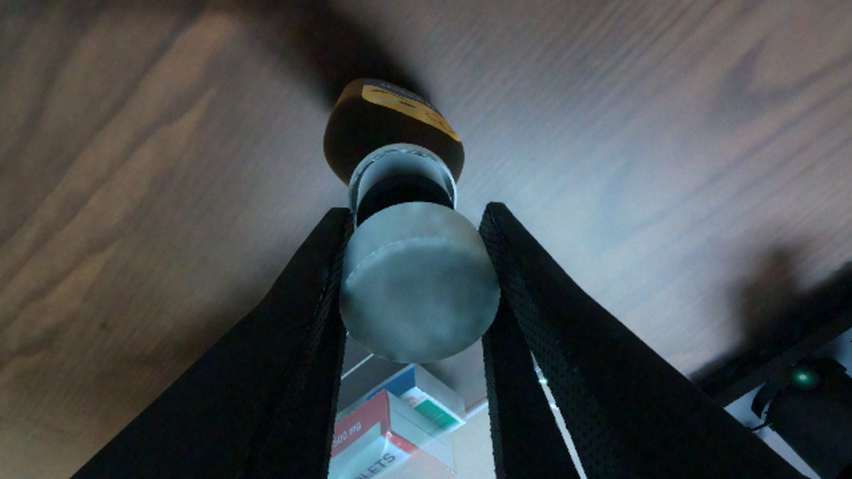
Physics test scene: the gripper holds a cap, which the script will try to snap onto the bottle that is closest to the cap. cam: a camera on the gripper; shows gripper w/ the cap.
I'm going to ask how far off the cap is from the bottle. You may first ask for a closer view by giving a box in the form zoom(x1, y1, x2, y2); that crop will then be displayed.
zoom(270, 110, 520, 360)
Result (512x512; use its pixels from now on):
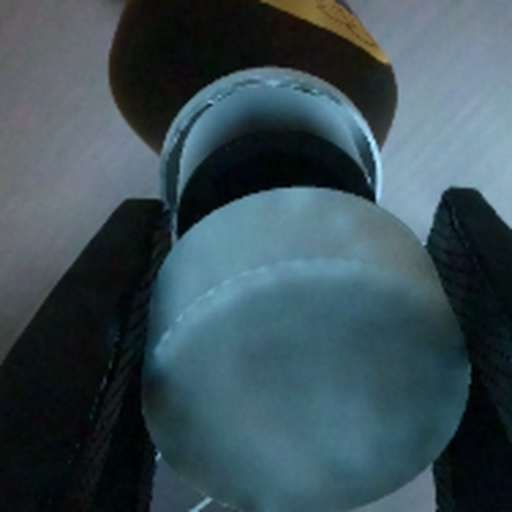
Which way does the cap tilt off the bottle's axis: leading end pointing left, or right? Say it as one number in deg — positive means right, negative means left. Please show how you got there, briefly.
Leading end at (297, 320)
10 mm back along its center line: (306, 378)
If it were straight, that would be at (307, 378)
The difference has a component of 1.3 px left
At about 10.66 px/mm, that's 1.3 / 10.66 = 0.1 mm
Its rear end leans asin(0.1 / 10) = 1° that way, so its leading end points right
So: 1
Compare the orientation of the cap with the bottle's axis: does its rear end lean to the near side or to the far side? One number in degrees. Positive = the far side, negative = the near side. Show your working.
If it were straight, the cap would be seen about 33° from end-on
It's seen about 34° from end-on
Its rear end leans 34 - 33 = 1° to the far side, so its leading end points to the near side
So: 1
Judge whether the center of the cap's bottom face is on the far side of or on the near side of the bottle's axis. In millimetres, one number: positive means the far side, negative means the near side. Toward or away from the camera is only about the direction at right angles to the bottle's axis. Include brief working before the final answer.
Leading end at (297, 320), bottle at (278, 227)
Gap along the axis ≈ 17.2 mm
Pushed straight on, it lands at (285, 244)
Its miss has a component of 17.2 px to the far side
Scale that way ≈ 7.29 px/mm
Offset = 17.2 / 7.29 = 2.4 mm
So: 2.4
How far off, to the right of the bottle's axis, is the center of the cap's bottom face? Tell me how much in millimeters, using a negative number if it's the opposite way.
0.4
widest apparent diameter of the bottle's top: 203 px
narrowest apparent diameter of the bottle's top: 181 px
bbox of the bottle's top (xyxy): [176, 131, 378, 313]
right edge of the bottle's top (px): (380, 211)
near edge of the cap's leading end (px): (276, 188)
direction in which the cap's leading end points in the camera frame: [-0.10, -0.49, 0.87]
